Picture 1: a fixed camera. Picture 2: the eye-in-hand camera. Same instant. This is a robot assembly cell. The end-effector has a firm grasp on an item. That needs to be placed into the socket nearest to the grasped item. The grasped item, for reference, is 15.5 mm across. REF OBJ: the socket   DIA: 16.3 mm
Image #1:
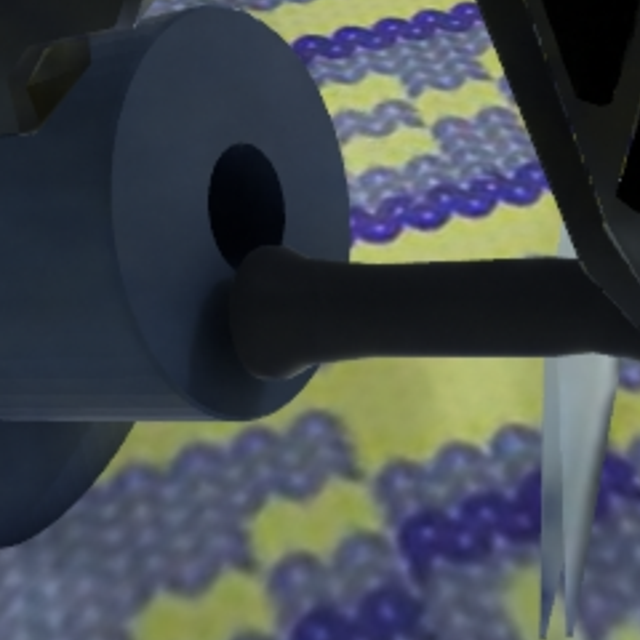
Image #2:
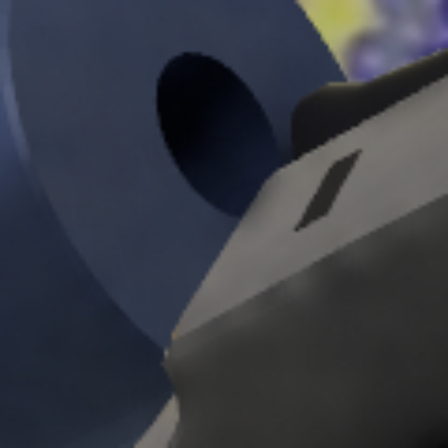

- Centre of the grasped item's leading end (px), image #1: (261, 312)
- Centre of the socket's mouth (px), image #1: (248, 208)
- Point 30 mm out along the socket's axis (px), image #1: (470, 186)
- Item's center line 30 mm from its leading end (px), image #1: (498, 307)
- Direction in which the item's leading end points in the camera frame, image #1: [-0.88, 0.09, 0.47]
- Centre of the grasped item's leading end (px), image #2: (338, 170)
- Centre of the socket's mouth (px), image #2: (220, 134)
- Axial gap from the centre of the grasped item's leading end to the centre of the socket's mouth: 3.0 mm
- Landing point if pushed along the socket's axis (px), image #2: (313, 183)
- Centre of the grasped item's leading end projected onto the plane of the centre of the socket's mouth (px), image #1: (241, 313)
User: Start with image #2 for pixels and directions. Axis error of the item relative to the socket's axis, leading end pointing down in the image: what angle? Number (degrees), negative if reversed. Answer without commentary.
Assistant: 1
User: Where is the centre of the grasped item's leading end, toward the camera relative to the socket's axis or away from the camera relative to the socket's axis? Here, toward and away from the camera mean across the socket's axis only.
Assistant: Away
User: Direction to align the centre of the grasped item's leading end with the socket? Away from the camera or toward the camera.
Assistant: Toward
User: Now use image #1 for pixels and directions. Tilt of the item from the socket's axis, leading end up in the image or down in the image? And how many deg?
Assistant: Up, 1°
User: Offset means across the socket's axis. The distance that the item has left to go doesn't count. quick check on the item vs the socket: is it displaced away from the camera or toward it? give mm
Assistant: toward the camera, 3.0 mm
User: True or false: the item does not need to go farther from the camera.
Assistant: False
